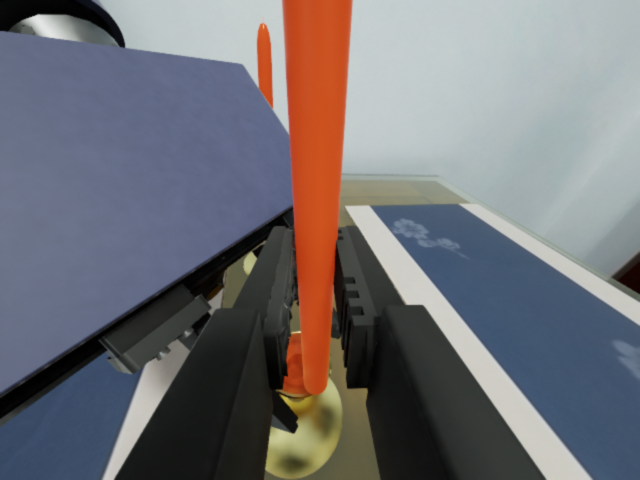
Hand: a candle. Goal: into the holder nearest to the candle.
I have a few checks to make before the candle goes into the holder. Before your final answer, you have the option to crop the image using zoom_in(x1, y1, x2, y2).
zoom_in(190, 250, 420, 480)
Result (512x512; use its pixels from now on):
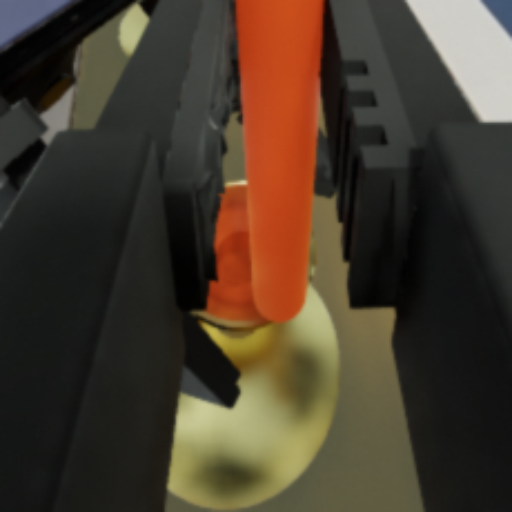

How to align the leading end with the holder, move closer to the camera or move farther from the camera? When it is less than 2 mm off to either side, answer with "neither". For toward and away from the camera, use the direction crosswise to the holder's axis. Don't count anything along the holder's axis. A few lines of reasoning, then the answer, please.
Leading end at (279, 294), holder at (242, 245)
Gap along the axis ≈ 0.5 mm
Pushed straight in, it lands at (279, 295)
Its miss has a component of 45.4 px closer to the camera
Scale that way ≈ 4.54 px/mm
Offset = 45.4 / 4.54 = 10.0 mm
Answer: farther

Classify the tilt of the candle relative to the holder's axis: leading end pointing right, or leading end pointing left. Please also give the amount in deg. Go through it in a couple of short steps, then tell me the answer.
Leading end at (279, 294)
50 mm back along its center line: (280, 160)
If it were straight, that would be at (303, 154)
The difference has a component of 22.9 px left
At about 6.11 px/mm, that's 22.9 / 6.11 = 3.7 mm
Its top leans asin(3.7 / 50) = 4° that way, so its leading end points right
Answer: right, 4°

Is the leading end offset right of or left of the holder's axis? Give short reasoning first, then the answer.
Leading end at (279, 294), holder at (242, 245)
Gap along the axis ≈ 0.5 mm
Pushed straight in, it lands at (279, 295)
Its miss has a component of 42.7 px right
Scale that way ≈ 4.36 px/mm
Offset = 42.7 / 4.36 = 9.8 mm
Answer: right

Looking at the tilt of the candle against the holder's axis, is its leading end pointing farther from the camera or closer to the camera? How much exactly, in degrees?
farther, 2°

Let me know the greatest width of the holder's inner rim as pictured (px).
133 px

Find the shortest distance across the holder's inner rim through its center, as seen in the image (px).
128 px

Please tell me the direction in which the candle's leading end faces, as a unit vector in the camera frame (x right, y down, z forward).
[-0.01, 0.80, 0.59]

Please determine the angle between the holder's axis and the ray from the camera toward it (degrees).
27°
